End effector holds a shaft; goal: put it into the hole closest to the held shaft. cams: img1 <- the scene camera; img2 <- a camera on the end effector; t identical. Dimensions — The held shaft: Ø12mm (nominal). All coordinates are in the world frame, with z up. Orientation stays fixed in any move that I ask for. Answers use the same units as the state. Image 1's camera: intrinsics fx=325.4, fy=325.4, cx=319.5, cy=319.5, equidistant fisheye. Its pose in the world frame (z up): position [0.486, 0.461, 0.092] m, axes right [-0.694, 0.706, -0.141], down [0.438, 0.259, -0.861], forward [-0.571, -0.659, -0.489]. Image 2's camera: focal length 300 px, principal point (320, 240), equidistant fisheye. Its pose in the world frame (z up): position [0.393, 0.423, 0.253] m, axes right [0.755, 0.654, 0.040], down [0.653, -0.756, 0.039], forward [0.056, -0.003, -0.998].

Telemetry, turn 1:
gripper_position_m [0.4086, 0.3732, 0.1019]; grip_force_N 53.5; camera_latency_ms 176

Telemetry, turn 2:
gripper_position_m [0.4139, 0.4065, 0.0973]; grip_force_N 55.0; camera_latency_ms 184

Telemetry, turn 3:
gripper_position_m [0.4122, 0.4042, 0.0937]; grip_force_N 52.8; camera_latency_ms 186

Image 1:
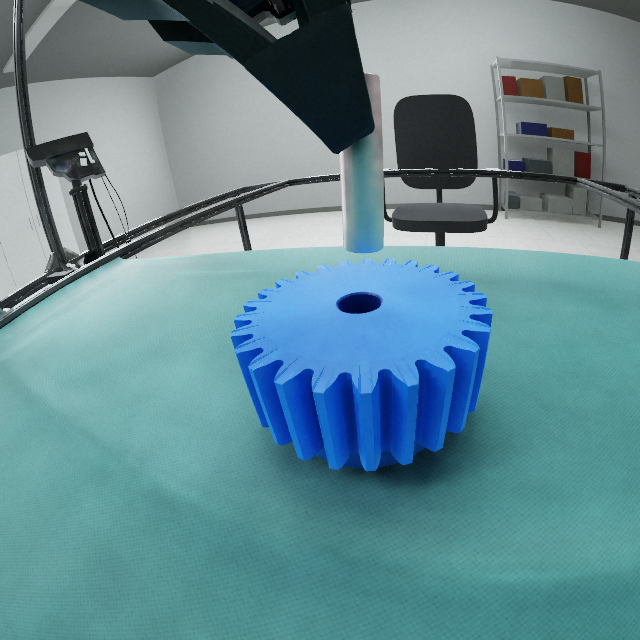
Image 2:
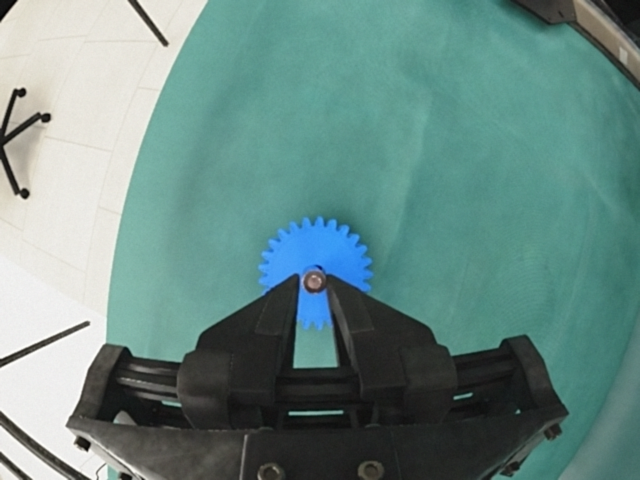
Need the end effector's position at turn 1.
[0.4086, 0.3732, 0.1019]

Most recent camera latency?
186 ms

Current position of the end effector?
[0.4122, 0.4042, 0.0937]

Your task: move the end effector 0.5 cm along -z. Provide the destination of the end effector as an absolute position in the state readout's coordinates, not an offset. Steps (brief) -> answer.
Now at [0.4122, 0.4042, 0.0937]
Move by [0.0000, 0.0000, -0.0050]
x: 0.4122 + 0.0000 = 0.4122
y: 0.4042 + 0.0000 = 0.4042
z: 0.0937 - 0.0050 = 0.0887
So: [0.4122, 0.4042, 0.0887]

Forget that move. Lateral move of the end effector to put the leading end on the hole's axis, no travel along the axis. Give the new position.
[0.4165, 0.4041, 0.0937]
